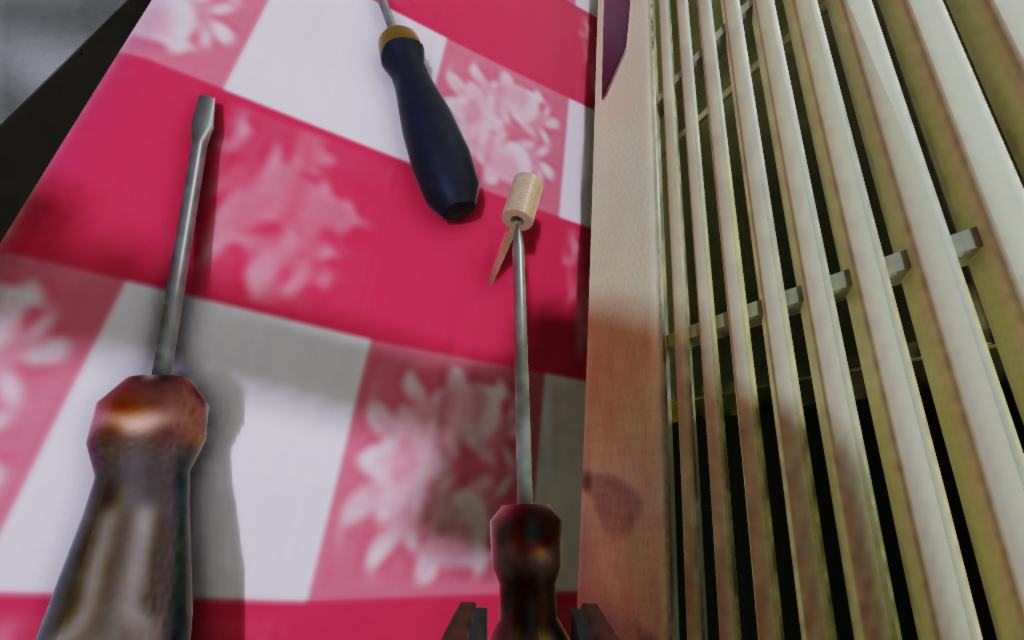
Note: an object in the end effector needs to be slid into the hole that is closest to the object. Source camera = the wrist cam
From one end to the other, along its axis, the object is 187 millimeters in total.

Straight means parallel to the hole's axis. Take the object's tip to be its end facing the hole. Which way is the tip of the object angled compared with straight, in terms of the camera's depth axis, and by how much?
Away from the camera, 3°
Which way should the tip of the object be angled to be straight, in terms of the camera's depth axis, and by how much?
Toward the camera, 3°
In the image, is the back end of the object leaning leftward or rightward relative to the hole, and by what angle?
Rightward, 14°
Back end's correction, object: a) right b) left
b
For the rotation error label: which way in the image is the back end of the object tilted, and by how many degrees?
Right, 14°
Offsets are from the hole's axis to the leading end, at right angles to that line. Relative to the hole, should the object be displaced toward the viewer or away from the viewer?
Toward the viewer
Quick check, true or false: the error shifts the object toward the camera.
False
